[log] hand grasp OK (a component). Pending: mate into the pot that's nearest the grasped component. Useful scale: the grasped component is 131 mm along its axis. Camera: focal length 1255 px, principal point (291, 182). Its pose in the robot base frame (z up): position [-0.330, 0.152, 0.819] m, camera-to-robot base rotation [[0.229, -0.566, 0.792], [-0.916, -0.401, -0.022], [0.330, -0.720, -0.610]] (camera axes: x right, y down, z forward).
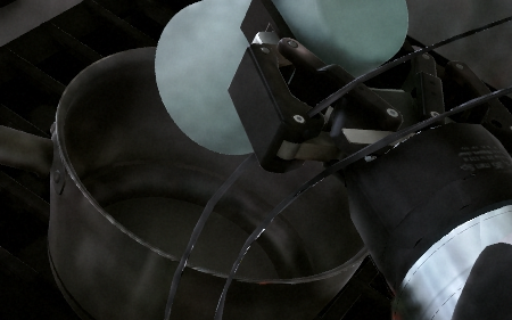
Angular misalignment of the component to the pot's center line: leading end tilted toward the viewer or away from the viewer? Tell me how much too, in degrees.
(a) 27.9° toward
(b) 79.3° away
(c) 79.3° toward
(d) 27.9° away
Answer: d
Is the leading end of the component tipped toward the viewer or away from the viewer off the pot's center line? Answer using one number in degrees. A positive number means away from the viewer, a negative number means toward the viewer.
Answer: 27.9
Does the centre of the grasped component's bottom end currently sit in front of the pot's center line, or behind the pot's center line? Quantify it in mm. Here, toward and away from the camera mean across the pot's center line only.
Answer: 27 mm behind
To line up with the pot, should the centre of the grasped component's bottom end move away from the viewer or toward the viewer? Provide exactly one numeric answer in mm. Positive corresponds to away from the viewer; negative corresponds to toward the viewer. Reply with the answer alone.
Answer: -27
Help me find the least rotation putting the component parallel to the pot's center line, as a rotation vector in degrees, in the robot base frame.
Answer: [-25, 25, 0]
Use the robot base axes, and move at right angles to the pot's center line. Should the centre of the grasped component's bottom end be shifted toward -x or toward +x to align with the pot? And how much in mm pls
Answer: 26 mm -x
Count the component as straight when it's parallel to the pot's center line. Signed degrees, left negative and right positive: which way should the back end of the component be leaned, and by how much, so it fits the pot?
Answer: -22.7°
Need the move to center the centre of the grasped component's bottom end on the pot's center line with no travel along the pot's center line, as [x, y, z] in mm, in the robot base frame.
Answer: [-26.4, -18.3, 0.0]
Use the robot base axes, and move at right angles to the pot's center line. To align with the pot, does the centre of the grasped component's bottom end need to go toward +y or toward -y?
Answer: -y
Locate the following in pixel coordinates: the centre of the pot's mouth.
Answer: (227, 154)
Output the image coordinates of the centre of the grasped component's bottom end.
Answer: (225, 77)
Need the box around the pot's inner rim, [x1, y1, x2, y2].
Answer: [63, 49, 383, 278]
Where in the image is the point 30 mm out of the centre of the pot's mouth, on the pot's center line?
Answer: (244, 113)
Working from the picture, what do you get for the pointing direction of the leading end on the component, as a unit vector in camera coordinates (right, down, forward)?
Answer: [-0.55, 0.19, 0.81]
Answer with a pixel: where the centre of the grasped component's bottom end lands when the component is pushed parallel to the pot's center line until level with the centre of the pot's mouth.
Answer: (210, 116)
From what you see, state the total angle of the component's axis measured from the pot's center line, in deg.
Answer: 35.4
